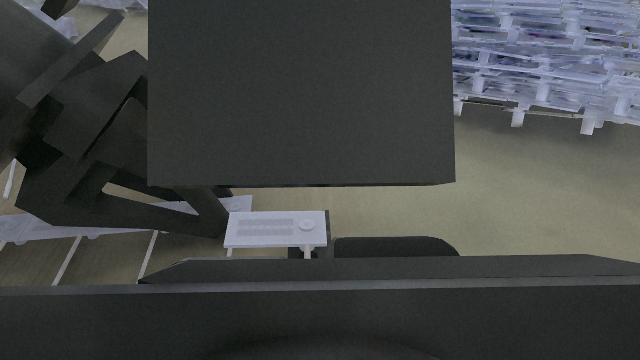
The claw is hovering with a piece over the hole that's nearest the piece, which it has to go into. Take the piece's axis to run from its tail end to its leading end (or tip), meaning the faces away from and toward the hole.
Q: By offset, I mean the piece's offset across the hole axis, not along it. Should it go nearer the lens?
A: Yes
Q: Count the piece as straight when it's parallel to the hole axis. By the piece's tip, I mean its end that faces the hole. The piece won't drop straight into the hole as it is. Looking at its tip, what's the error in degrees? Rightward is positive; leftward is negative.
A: -5.1°
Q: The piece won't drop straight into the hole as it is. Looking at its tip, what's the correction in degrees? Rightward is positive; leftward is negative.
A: +5.1°
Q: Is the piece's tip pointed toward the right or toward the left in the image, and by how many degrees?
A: Toward the left, 5.1°
